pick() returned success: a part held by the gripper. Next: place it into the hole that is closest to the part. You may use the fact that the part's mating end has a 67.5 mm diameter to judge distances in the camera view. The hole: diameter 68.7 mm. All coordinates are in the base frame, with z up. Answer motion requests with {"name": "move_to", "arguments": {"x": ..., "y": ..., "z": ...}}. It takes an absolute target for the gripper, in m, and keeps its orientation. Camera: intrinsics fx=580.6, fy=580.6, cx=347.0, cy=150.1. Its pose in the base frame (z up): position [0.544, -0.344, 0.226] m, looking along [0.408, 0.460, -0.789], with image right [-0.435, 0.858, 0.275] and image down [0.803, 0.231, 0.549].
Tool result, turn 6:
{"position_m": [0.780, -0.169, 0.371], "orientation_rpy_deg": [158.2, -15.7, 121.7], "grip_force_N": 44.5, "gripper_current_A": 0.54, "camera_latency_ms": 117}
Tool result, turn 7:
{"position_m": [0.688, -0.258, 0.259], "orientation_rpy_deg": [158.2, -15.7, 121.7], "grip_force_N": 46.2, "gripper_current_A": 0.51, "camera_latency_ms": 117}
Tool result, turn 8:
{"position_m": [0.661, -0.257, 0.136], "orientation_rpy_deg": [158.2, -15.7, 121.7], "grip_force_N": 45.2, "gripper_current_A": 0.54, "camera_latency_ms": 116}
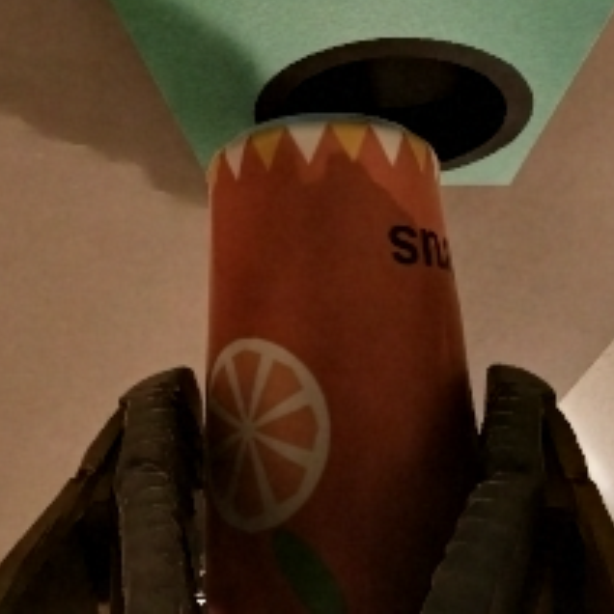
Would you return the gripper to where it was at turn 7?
{"name": "move_to", "arguments": {"x": 0.688, "y": -0.258, "z": 0.259}}
